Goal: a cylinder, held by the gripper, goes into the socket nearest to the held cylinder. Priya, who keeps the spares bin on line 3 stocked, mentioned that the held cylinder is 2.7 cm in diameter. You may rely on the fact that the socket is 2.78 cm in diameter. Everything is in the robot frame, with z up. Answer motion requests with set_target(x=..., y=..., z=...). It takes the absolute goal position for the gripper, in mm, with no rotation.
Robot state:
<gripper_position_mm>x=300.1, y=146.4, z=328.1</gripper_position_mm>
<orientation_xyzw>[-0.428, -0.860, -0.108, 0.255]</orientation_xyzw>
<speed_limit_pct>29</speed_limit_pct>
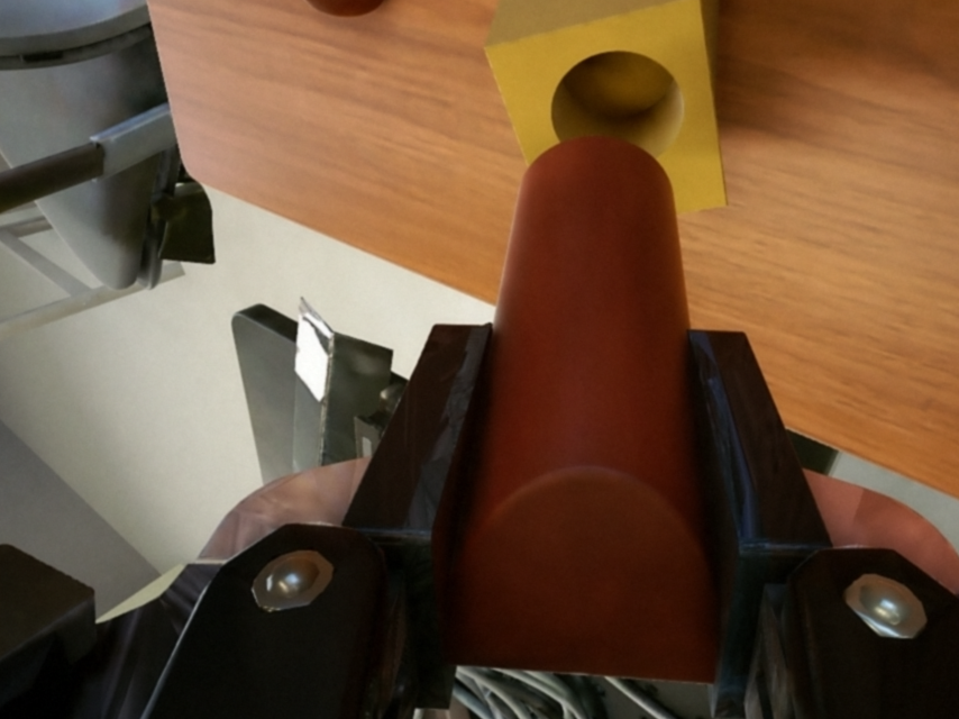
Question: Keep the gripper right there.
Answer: set_target(x=300.1, y=146.4, z=328.1)
